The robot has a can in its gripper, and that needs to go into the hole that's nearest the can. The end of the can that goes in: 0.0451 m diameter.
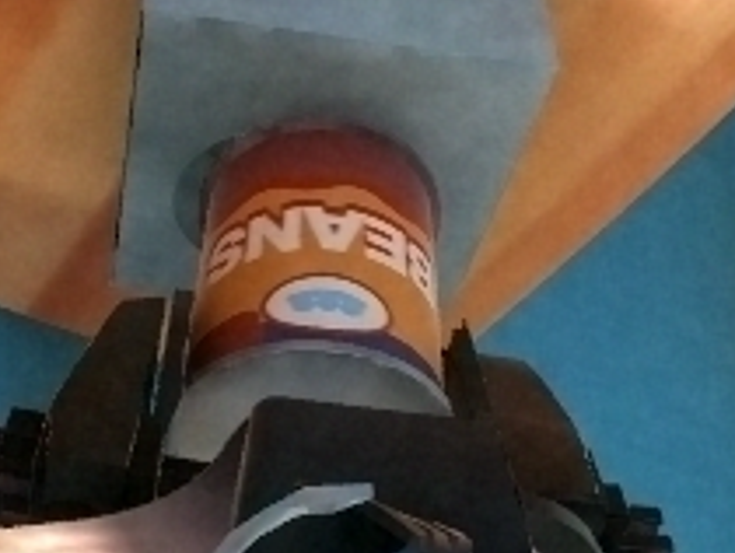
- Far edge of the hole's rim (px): (289, 280)
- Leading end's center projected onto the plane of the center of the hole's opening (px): (320, 193)
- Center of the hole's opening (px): (290, 209)
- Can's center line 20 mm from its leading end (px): (317, 285)
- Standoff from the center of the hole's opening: 5 mm
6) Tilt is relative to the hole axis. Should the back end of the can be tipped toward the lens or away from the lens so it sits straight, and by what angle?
Away from the lens, 10.9°
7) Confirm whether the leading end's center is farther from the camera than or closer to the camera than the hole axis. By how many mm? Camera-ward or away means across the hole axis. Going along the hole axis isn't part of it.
5 mm closer
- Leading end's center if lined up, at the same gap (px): (289, 229)
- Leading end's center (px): (319, 213)
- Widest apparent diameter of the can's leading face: 240 px
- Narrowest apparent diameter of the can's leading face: 185 px
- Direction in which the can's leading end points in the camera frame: [0.09, -0.50, 0.86]
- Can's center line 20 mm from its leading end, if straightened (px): (317, 299)
